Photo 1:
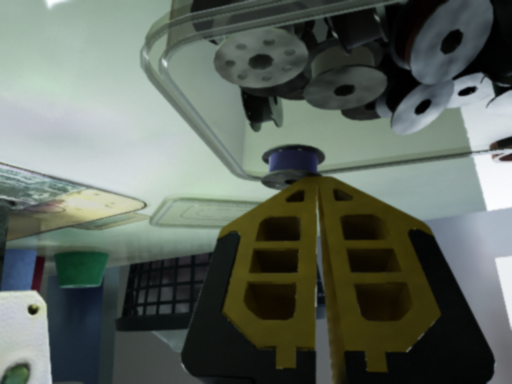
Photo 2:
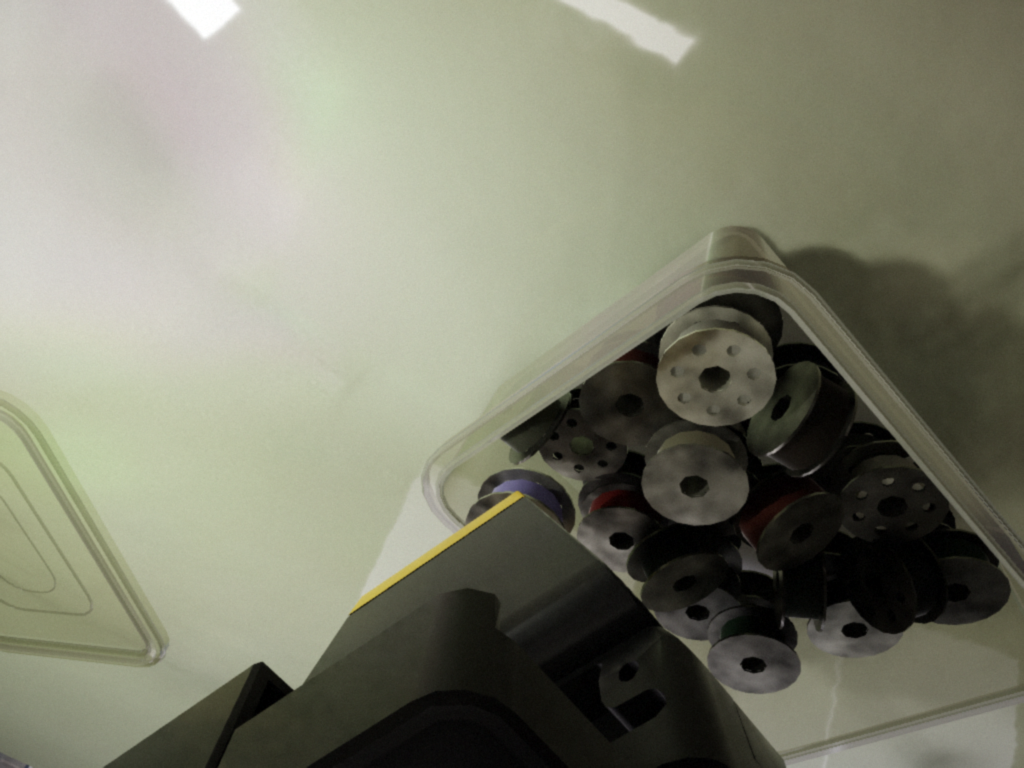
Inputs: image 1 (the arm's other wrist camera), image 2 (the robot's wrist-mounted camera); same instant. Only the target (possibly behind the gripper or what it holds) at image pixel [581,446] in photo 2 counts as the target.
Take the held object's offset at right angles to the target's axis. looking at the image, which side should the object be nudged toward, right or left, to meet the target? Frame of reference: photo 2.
right
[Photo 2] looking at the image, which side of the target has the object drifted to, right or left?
left
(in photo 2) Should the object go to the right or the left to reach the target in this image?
The right
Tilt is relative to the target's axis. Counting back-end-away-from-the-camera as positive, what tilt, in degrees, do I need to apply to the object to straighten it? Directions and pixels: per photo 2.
4 degrees
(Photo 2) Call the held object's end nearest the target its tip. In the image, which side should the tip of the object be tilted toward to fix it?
Left
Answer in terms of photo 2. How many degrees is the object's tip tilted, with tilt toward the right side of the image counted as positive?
4°
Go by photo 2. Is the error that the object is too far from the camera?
Yes
